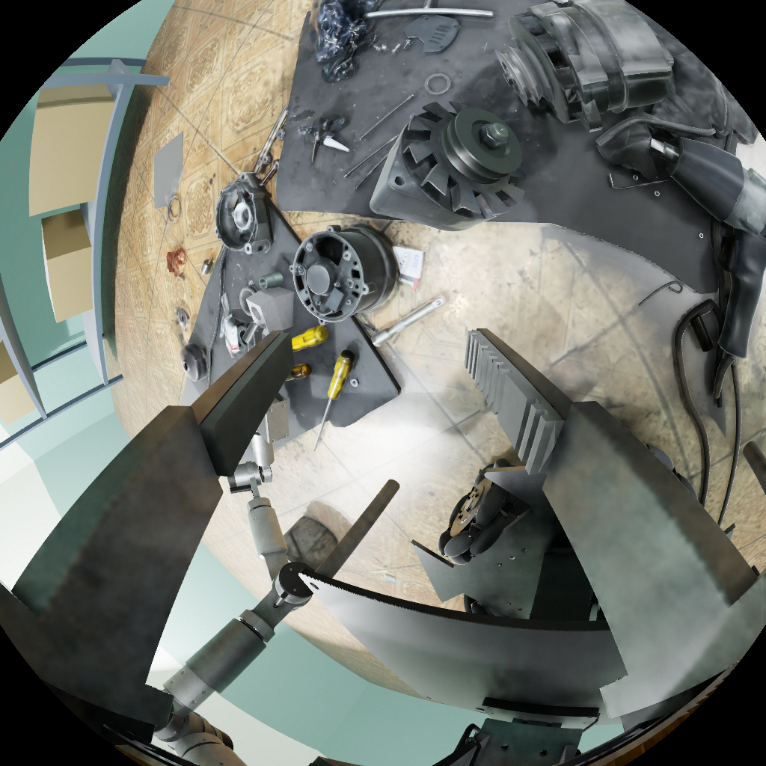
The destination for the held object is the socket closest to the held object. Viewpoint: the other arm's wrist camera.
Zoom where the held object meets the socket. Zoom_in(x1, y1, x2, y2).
zoom_in(220, 280, 320, 380)
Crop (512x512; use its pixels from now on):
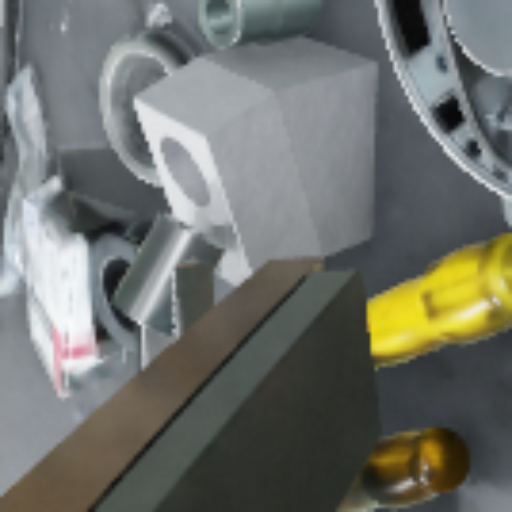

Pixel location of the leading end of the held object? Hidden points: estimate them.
(193, 230)

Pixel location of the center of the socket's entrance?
(184, 171)

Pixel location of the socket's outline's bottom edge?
(207, 206)

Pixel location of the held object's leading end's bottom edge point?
(226, 249)

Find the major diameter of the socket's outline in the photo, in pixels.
83

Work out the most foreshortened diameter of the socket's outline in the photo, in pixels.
29

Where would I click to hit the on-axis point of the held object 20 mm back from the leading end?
(165, 281)

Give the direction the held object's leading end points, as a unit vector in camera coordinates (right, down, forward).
[0.52, -0.85, -0.04]

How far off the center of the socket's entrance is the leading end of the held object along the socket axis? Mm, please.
10 mm

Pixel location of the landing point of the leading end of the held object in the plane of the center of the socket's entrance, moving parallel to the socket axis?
(215, 215)

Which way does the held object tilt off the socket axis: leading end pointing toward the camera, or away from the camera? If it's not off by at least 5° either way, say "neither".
toward

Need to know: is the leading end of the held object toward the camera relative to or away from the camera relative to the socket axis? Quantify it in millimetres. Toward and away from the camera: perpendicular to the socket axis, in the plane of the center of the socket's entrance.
Unclear from this view: probably between 4 mm toward and 12 mm away. A closer look or another angle would help.

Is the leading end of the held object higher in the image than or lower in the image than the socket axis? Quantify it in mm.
19 mm lower

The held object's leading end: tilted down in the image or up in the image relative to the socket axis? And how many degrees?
27° up

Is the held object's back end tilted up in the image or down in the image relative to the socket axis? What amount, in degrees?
27° down
